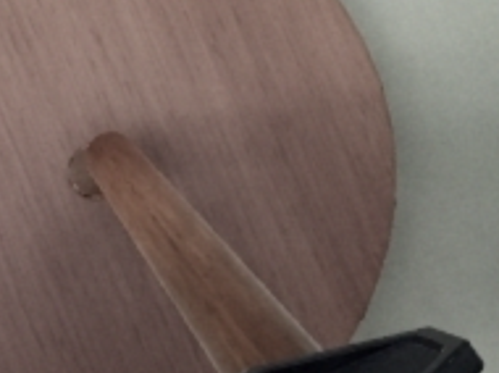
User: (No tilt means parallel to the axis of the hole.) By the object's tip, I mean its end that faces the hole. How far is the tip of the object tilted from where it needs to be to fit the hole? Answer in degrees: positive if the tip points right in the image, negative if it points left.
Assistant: -10°
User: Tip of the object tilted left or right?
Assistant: Left
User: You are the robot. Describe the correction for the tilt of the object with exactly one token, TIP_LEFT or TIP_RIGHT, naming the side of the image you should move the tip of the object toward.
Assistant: TIP_RIGHT
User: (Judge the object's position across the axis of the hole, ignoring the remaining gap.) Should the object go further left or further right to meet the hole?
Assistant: left
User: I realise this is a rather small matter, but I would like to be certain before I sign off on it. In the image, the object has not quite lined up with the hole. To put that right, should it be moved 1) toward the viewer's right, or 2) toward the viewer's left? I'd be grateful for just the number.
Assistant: 2
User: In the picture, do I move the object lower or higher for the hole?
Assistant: Move it lower in the picture.
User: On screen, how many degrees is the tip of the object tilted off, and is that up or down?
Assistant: 14°, up
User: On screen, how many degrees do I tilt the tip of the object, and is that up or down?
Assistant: 14°, down
